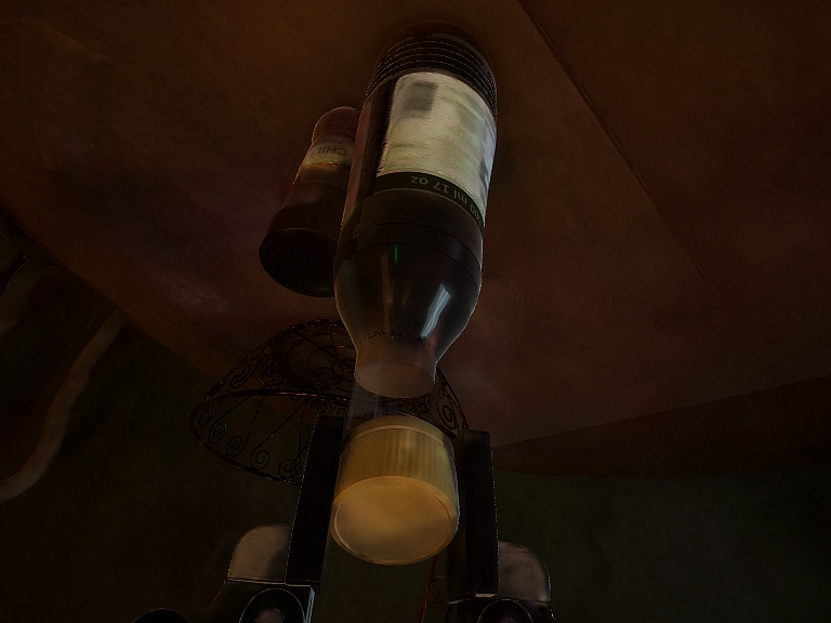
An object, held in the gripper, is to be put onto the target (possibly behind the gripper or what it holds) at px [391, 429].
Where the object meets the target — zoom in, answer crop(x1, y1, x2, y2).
crop(310, 400, 530, 620)
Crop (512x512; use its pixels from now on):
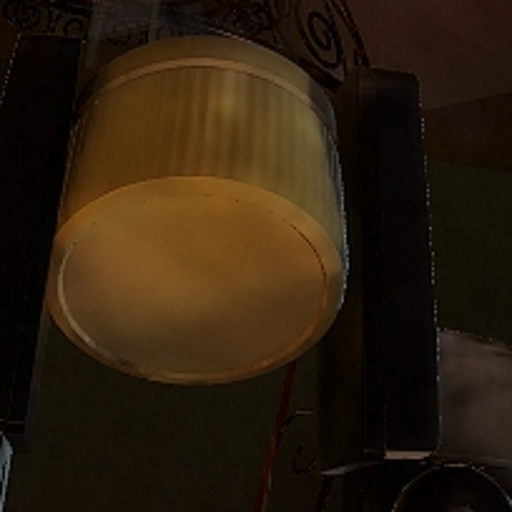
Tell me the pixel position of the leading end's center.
(202, 144)
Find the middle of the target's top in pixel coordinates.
(189, 69)
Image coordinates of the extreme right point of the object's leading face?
(340, 156)
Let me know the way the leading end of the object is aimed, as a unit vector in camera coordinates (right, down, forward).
[0.01, -0.45, 0.89]
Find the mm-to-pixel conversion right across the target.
7.9
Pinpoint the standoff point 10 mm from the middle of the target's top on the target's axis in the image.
(180, 149)
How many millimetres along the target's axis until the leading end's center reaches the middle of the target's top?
9.1 mm
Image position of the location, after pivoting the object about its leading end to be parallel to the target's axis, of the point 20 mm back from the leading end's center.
(182, 330)
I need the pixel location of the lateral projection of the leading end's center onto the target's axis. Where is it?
(181, 141)
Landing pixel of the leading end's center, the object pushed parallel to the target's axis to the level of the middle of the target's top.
(210, 71)
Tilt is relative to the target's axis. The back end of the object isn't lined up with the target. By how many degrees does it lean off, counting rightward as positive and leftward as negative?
+2°
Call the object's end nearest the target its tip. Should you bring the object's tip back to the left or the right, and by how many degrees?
The right, 2°
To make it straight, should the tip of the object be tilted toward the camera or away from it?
The tip should be tilted 27° toward the camera.
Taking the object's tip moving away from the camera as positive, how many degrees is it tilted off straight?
27°
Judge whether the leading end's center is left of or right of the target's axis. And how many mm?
right, 2.6 mm
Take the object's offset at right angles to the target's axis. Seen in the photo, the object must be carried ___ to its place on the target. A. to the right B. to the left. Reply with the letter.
B
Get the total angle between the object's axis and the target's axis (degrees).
27°
